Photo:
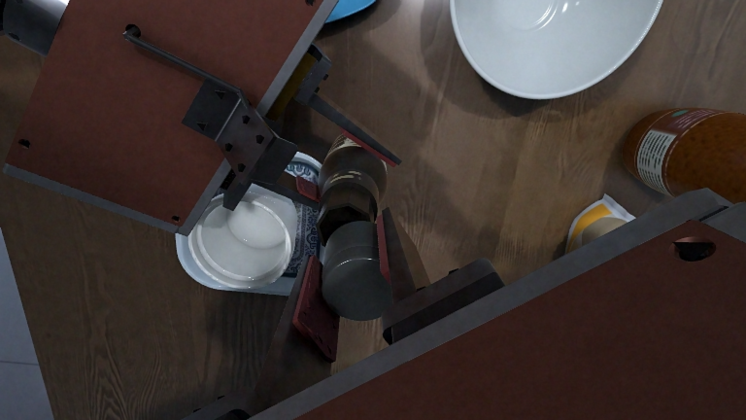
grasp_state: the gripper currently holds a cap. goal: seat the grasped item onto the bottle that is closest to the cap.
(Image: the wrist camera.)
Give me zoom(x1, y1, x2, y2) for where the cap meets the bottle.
zoom(300, 170, 460, 330)
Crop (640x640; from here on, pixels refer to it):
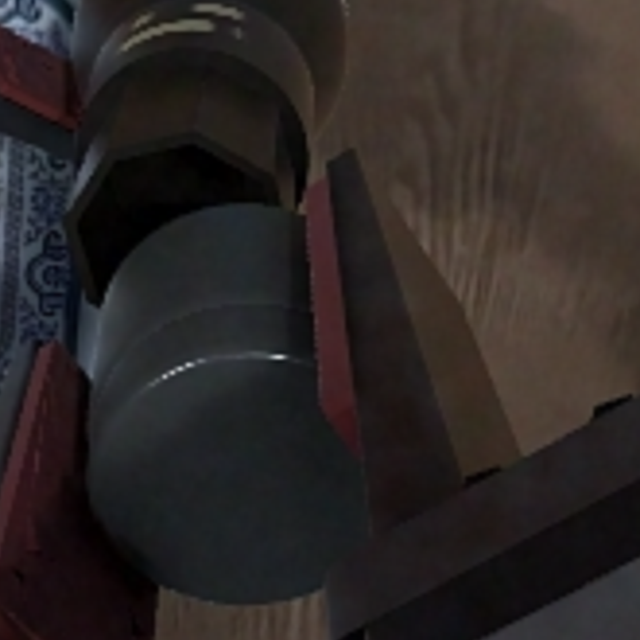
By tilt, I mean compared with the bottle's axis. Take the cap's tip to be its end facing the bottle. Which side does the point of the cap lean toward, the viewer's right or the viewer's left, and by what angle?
The viewer's left, 3°
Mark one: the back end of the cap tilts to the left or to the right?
right
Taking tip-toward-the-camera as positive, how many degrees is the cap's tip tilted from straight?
3 degrees
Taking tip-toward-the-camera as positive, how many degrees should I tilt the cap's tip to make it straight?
-3 degrees
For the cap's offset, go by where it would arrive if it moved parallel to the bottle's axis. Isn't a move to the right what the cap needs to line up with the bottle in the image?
No
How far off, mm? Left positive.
-8.1 mm
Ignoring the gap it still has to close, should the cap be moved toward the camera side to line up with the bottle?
Yes
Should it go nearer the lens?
Yes
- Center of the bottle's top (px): (179, 240)
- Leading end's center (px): (244, 333)
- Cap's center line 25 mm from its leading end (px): (250, 475)
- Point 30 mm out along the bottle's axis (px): (156, 378)
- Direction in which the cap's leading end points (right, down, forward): [-0.05, -0.42, 0.91]
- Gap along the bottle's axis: 0.0058 m
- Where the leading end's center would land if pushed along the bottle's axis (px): (245, 308)
